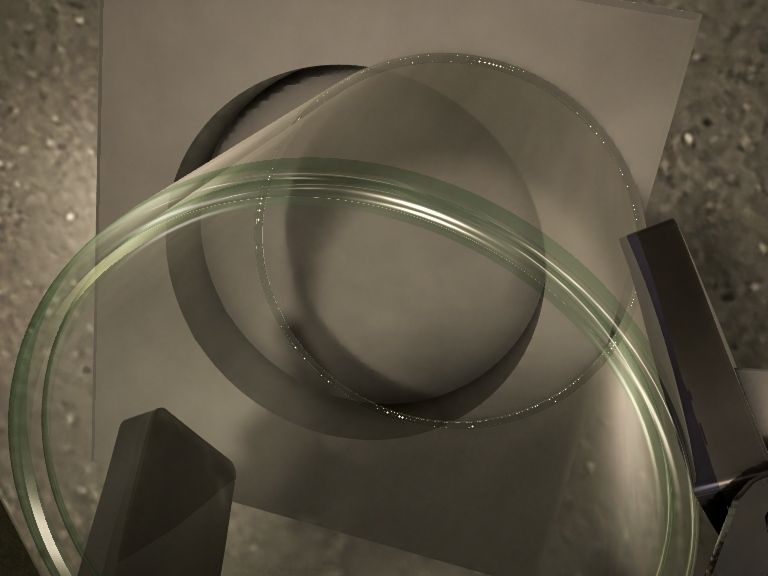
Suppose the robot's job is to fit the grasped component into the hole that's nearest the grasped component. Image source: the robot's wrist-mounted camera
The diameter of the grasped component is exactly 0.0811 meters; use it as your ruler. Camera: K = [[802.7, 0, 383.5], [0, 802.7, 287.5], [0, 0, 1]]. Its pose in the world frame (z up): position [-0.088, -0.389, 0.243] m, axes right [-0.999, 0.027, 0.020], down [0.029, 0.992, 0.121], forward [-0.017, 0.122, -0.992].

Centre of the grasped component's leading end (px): [442, 254]
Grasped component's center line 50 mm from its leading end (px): [395, 358]
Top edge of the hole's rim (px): [342, 64]
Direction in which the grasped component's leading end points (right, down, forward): [0.21, -0.35, 0.91]
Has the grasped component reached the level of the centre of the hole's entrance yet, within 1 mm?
Yes
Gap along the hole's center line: 0.7 mm
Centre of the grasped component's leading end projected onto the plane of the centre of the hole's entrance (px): [442, 253]
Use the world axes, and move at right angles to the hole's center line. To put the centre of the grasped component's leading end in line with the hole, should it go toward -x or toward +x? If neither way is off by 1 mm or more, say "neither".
+x
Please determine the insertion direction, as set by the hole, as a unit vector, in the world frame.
[-0.25, -0.22, -0.94]
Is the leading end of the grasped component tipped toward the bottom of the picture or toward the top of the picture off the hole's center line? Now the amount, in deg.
Up, 1°
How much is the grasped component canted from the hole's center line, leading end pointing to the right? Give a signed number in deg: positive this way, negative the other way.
-1
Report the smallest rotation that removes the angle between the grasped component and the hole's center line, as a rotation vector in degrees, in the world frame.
[1, 1, 0]
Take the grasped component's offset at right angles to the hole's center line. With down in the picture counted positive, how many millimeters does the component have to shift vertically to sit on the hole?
4.7 mm
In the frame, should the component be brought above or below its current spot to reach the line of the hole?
Below
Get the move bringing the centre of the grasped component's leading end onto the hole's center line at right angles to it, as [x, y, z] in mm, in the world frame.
[20.5, 2.9, -6.2]
